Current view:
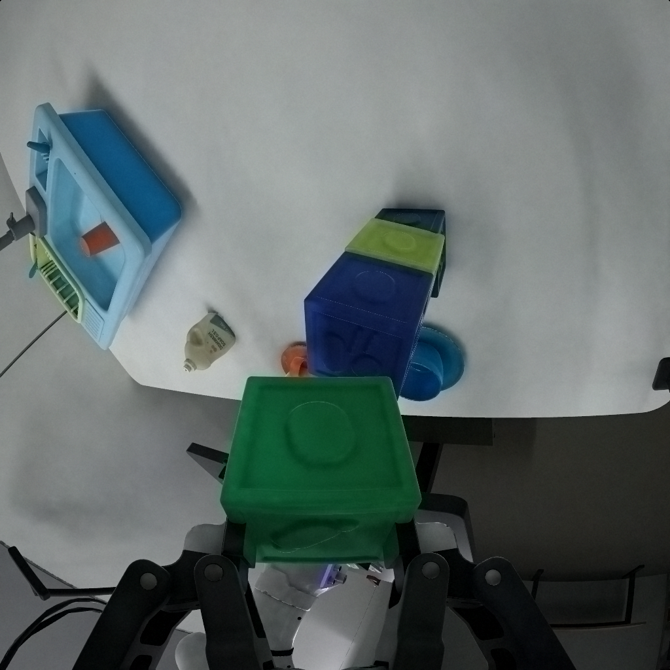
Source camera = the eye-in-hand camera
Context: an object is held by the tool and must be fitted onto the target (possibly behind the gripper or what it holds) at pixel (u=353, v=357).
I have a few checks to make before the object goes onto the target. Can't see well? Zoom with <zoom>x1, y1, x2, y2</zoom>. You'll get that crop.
<zoom>190, 280, 560, 650</zoom>
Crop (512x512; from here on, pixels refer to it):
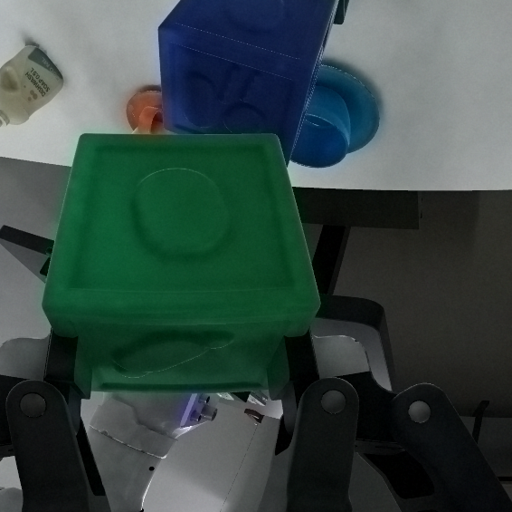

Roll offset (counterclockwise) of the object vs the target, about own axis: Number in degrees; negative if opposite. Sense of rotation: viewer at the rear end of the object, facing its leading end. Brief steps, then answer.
Across its leading end, its midline runs from [90, 196] to [265, 196]
Matched to the target, that would run from [90, 195] to [265, 198]
So it's rolled about 1° counterclockwise
Final answer: 1

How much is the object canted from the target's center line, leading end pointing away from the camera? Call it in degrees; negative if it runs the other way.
18

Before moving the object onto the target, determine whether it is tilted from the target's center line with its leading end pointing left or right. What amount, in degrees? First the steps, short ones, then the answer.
Leading end at [178, 198]
50 mm back along its center line: [180, 351]
If it were straight, that would be at [99, 342]
The difference has a component of 71.9 px right
At about 4.05 px/mm, that's 71.9 / 4.05 = 17.8 mm
Its rear end leans asin(17.8 / 50) = 21° that way, so its leading end points left
Final answer: 21° left

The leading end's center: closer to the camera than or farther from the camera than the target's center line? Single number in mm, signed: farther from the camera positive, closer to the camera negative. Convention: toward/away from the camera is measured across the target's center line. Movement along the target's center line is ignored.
0.1

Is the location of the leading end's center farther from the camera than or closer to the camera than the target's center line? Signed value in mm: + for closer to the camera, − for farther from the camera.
-0.1

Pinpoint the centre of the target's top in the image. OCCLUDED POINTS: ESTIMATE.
[226, 107]

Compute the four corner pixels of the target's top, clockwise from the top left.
[156, 30], [313, 75], [285, 172], [161, 131]

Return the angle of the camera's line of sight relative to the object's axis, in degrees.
48

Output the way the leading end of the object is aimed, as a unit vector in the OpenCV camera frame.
[-0.04, -0.54, 0.84]

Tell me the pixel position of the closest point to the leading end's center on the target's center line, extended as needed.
[178, 198]

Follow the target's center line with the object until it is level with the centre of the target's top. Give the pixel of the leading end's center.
[226, 107]
